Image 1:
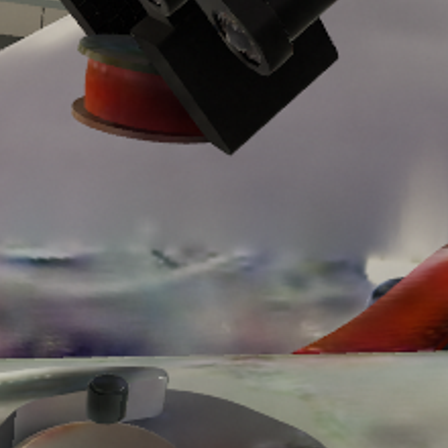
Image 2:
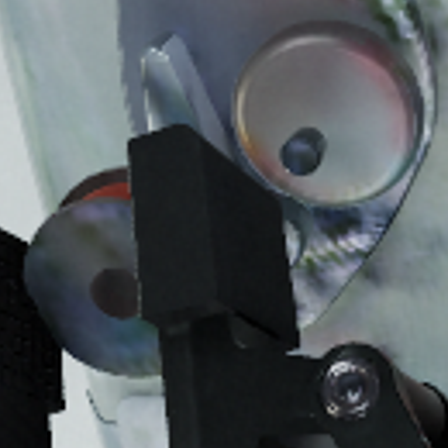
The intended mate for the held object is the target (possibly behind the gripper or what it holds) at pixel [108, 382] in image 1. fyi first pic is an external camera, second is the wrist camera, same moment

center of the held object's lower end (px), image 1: [154, 120]
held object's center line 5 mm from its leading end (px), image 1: [157, 83]
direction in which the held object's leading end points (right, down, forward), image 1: [-0.15, 0.91, 0.38]
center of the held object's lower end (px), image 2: [145, 254]
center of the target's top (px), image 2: [298, 158]
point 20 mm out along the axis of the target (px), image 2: [257, 224]
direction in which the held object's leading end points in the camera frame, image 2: [0.25, -0.28, 0.93]
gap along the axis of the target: 35 mm
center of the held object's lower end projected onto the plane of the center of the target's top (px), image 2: [237, 135]
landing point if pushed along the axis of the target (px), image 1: [127, 355]
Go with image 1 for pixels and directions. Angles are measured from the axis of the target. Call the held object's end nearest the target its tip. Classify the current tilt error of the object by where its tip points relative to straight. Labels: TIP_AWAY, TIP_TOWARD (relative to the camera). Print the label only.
TIP_AWAY
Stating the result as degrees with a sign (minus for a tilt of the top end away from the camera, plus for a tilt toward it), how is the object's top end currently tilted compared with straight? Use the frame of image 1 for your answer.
+4.4°
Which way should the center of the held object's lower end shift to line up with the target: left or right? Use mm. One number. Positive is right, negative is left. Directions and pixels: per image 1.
-2
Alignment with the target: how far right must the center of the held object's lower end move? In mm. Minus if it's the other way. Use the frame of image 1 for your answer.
-2
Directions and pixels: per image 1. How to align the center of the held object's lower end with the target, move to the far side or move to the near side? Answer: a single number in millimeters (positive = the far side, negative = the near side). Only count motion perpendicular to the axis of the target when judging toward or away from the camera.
-8
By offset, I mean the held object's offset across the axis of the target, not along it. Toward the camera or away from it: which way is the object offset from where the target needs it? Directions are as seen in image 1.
Away
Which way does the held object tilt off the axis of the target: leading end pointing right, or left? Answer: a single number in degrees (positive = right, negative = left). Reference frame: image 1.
1.2
